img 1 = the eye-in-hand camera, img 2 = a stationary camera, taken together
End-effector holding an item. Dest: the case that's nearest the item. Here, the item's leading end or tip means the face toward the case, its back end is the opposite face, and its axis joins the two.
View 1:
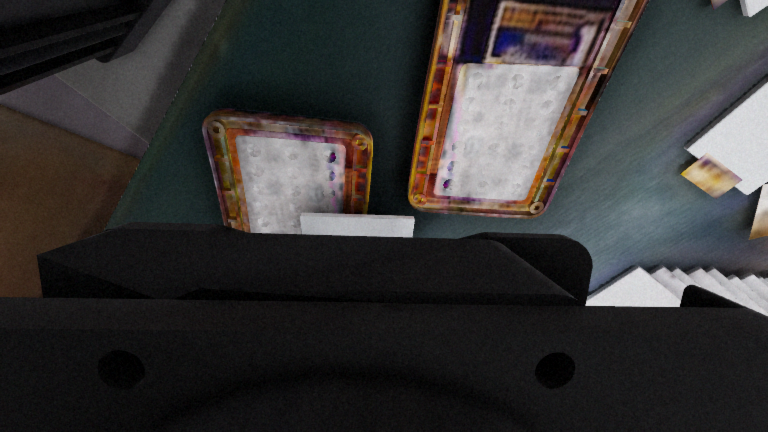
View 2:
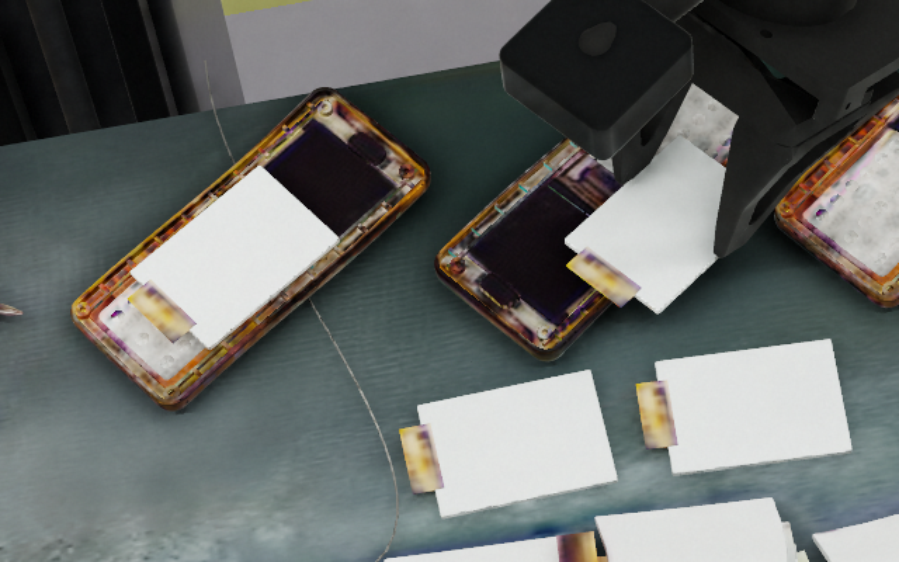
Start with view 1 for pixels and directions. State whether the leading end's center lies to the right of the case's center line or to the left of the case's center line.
right
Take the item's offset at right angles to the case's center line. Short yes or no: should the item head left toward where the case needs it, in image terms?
Yes
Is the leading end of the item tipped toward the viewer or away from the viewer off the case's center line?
away
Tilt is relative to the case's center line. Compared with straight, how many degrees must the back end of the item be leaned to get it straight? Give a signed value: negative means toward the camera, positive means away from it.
+5°
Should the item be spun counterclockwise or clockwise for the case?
Clockwise
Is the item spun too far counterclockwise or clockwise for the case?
Counterclockwise
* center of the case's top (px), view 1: (296, 259)
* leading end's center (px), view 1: (356, 273)
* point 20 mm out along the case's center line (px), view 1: (287, 297)
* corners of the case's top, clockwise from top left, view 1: (192, 110), (375, 125), (356, 344), (248, 341)
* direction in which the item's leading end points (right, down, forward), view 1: [-0.04, -0.55, 0.84]
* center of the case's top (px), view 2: (612, 193)
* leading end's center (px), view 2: (668, 225)
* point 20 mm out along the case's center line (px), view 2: (611, 161)
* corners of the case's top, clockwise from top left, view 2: (423, 262), (677, 33), (799, 125), (544, 362)
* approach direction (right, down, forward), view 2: [0.07, 0.50, 0.86]
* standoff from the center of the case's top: 6.7 mm
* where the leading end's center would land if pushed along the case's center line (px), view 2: (669, 235)
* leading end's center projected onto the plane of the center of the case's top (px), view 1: (356, 261)
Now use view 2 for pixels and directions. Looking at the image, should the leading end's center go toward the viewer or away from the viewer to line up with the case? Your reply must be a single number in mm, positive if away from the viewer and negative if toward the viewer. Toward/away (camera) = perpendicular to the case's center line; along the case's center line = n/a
17.4
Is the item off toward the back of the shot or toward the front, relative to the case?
Toward the front
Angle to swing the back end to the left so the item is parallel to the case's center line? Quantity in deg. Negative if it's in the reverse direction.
4
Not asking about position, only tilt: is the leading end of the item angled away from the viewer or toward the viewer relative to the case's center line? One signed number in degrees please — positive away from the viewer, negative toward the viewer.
-3
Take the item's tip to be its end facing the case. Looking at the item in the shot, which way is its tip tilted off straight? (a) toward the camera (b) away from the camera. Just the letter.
a
